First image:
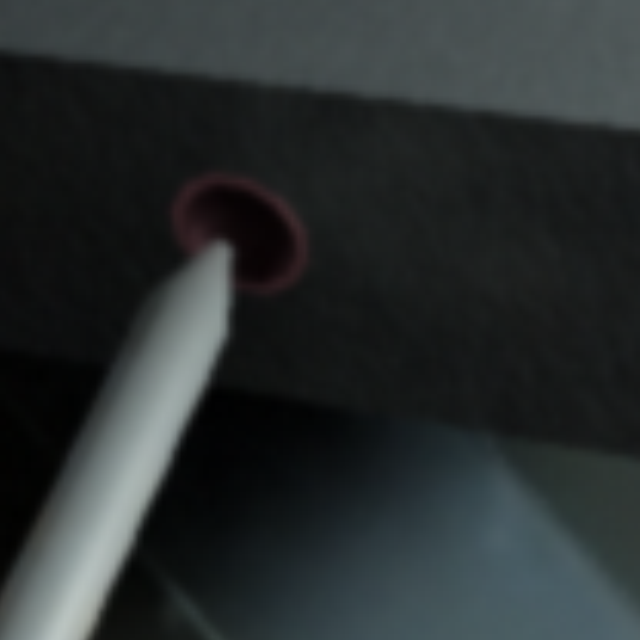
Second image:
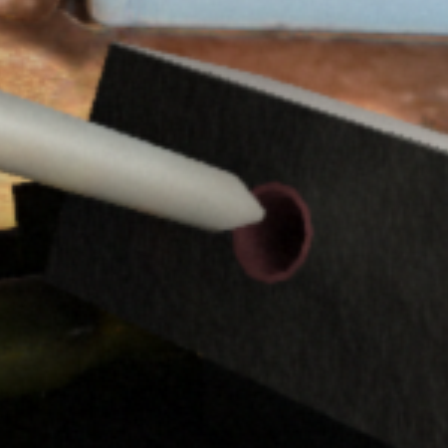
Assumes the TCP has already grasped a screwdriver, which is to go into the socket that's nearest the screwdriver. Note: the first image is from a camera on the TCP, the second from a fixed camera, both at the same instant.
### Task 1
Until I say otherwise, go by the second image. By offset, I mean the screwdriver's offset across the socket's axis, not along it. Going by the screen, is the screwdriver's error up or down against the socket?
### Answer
The error is up on the screen.
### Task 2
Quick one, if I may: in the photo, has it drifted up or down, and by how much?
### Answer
Up, 1.6 mm
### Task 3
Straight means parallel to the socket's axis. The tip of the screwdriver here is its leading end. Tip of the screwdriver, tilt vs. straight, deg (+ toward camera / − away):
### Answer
-11.4°
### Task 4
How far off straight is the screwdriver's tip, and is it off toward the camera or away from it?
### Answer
11.4°, away from the camera
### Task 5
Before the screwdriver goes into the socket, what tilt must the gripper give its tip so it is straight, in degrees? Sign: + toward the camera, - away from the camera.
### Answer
+11.4°
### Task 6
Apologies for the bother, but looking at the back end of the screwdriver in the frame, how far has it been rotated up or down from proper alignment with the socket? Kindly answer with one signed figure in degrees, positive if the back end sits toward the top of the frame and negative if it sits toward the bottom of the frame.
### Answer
+5.4°
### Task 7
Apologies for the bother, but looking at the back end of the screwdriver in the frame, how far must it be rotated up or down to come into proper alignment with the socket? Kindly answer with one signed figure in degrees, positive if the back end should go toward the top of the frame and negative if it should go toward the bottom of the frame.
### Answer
-5.4°
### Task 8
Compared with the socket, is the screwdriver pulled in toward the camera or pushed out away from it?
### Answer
Pulled in
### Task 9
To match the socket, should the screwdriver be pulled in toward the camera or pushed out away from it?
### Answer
Pushed out
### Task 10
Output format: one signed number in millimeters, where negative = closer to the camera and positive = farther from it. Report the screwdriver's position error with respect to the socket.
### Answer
-0.8
